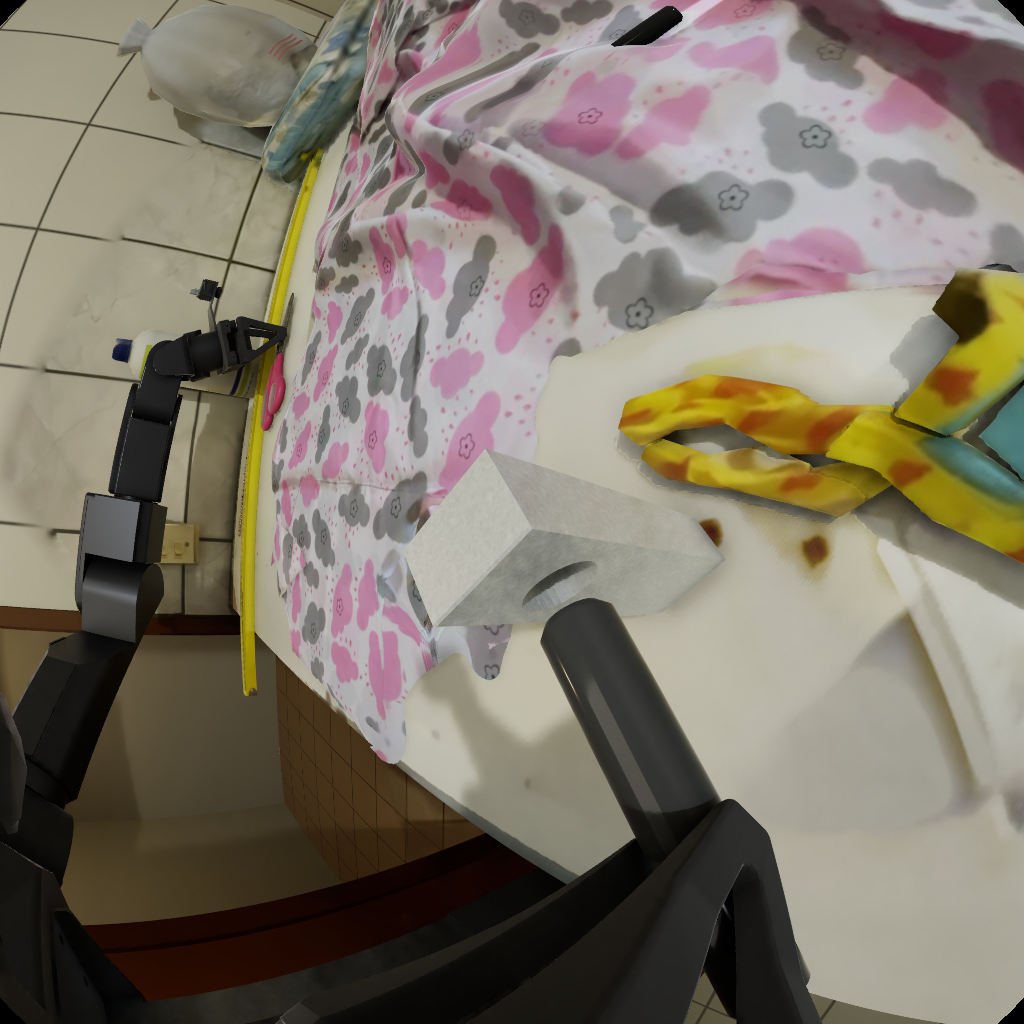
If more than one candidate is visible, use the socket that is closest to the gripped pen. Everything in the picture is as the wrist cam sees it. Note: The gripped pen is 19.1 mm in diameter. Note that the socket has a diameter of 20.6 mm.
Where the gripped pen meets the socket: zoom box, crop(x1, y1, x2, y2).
crop(420, 510, 820, 910)
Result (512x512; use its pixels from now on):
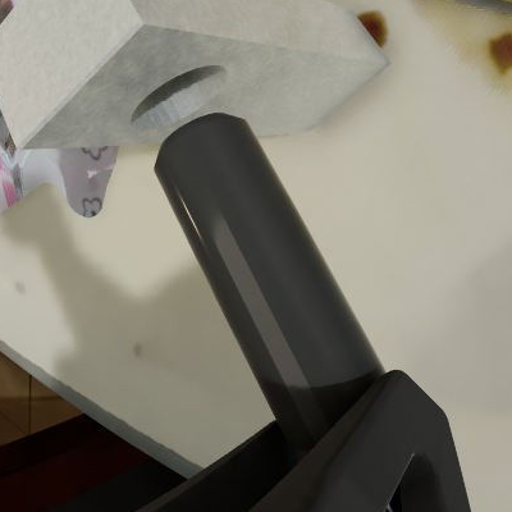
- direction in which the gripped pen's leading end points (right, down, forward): [-0.38, -0.73, 0.56]
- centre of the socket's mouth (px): (179, 99)
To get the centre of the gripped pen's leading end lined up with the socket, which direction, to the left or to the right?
right
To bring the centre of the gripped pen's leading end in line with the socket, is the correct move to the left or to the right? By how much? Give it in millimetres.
right, 0.9 mm
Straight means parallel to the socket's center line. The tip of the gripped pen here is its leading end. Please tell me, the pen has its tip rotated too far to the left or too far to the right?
Too far to the right.
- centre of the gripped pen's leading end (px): (194, 134)
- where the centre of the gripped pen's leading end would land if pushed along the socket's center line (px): (175, 101)
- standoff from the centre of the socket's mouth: 7.6 mm
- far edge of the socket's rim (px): (188, 115)
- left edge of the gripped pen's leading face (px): (154, 155)
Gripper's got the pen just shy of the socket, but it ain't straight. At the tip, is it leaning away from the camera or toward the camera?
Away
